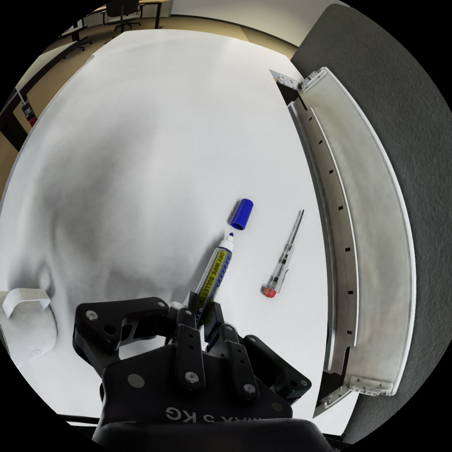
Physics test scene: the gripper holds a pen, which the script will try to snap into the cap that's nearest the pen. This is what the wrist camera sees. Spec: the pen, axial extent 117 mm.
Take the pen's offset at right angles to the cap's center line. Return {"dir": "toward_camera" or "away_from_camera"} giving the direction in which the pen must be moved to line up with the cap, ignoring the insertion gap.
{"dir": "away_from_camera"}
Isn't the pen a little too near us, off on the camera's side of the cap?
Yes
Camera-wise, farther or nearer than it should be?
Nearer
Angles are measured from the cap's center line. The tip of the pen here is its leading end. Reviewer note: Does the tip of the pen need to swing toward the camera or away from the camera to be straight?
The tip needs to swing 12° toward the camera.
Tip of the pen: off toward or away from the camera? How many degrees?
Away, 12°
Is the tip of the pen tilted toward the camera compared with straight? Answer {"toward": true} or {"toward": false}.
{"toward": false}
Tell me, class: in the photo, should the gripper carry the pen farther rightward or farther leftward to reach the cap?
It should carry it farther rightward.
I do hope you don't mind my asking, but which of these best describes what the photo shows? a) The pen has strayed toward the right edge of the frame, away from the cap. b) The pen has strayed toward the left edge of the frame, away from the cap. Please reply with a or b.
b
